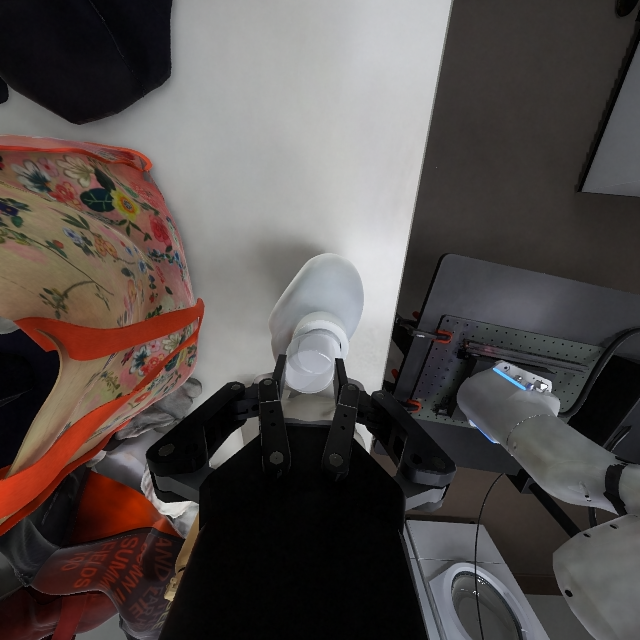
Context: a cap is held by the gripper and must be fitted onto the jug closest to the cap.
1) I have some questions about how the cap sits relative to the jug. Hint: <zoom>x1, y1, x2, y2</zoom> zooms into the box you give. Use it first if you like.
<zoom>250, 290, 350, 390</zoom>
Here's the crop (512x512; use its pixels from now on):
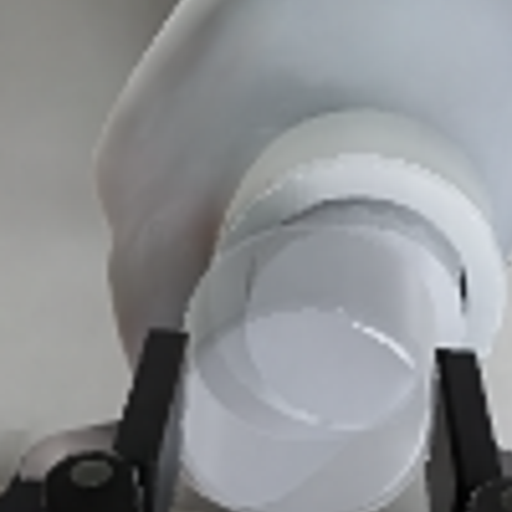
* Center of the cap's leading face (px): (311, 336)
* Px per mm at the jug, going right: 5.5
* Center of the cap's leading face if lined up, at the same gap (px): (354, 336)
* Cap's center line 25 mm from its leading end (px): (306, 419)
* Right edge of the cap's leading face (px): (439, 339)
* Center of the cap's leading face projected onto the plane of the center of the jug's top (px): (311, 327)
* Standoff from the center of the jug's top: 3 mm

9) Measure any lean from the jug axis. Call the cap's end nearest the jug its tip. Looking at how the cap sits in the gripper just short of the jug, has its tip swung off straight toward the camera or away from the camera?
Its tip has swung 4° toward the camera.

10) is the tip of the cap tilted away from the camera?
no
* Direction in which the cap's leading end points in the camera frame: [-0.01, -0.39, 0.92]
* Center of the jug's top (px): (354, 328)
